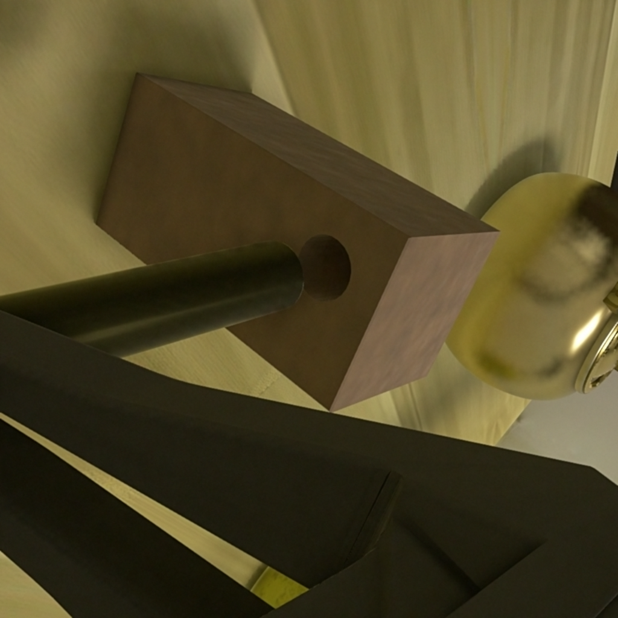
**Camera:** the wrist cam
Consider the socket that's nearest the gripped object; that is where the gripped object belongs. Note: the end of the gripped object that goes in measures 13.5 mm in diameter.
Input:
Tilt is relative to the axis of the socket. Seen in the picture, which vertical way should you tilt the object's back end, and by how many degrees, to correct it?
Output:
Up, 6°
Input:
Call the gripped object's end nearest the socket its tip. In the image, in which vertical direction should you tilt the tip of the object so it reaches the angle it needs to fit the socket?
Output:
Down
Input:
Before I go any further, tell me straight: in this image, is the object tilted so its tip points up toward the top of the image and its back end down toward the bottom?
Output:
Yes
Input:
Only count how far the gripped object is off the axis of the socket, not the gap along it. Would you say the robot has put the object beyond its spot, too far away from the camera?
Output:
No
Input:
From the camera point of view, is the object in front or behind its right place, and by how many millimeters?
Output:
In front, 1.6 mm
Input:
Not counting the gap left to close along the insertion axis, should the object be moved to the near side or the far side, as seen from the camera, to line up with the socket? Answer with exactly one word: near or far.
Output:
far
